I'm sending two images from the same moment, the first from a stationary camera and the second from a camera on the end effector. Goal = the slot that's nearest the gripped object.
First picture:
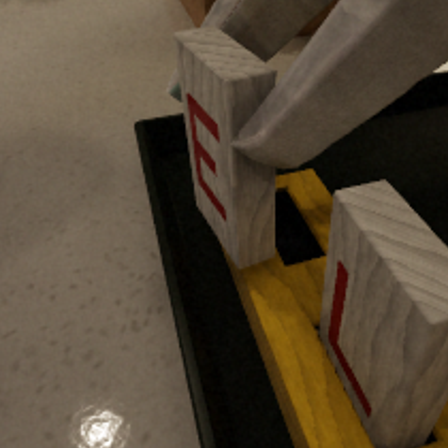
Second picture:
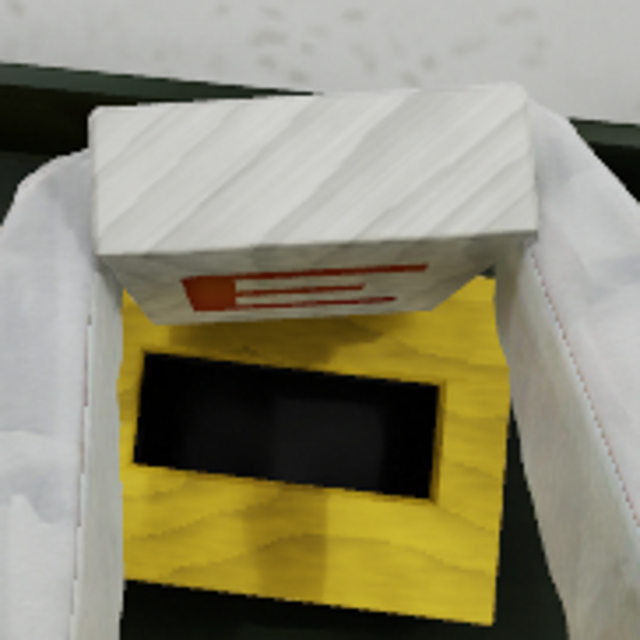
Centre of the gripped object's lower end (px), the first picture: (233, 230)
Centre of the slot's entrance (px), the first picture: (286, 222)
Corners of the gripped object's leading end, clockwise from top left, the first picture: (196, 205), (229, 195), (276, 257), (239, 271)
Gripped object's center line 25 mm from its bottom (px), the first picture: (228, 162)
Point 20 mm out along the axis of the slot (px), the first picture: (287, 172)
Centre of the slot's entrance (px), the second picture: (285, 424)
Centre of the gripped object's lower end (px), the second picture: (289, 268)
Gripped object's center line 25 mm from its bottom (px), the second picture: (297, 234)
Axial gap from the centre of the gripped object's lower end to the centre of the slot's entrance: 3 mm
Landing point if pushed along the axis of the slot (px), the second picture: (289, 271)
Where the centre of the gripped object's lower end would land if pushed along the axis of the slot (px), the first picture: (234, 237)

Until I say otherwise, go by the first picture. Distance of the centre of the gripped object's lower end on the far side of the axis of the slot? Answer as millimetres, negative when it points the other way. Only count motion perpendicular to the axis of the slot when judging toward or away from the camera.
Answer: -6

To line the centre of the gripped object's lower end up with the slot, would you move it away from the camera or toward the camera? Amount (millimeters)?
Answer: 6 mm away

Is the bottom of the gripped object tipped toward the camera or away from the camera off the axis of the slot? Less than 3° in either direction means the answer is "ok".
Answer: ok

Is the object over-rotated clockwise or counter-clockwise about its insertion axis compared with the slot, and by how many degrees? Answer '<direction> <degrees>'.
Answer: counter-clockwise 9

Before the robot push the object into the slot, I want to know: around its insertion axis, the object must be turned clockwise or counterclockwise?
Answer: Clockwise

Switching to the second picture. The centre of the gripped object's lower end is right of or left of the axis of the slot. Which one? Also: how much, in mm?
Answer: 1 mm right

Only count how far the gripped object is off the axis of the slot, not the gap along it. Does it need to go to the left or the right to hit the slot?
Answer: left
